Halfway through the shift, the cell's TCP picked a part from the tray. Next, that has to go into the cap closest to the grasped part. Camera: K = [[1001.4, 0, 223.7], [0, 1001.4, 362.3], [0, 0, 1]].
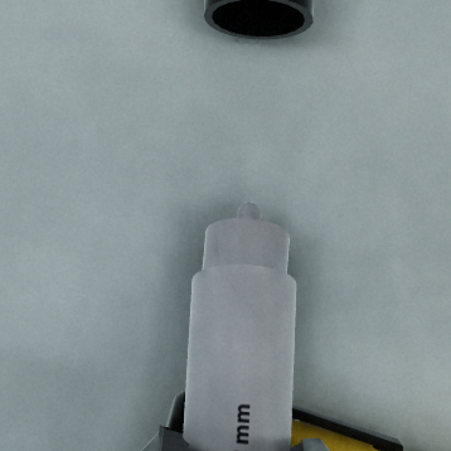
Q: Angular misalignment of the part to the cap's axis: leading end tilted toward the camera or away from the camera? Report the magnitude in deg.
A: away, 12°
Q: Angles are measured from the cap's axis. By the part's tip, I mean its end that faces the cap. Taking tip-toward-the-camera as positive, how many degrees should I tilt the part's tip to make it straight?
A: 12 degrees
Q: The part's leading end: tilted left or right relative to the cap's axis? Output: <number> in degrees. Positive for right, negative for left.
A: 0
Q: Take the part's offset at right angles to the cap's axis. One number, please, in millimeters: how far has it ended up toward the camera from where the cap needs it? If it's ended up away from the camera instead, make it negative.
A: -3 mm
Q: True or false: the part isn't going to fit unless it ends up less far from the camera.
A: True
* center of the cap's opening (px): (258, 18)
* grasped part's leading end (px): (250, 202)
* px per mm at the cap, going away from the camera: 2.6
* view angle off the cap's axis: 68°
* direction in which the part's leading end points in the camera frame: [0.05, -0.96, 0.26]
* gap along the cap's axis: 27 mm
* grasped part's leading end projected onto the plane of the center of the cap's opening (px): (259, 26)
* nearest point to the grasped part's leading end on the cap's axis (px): (249, 198)
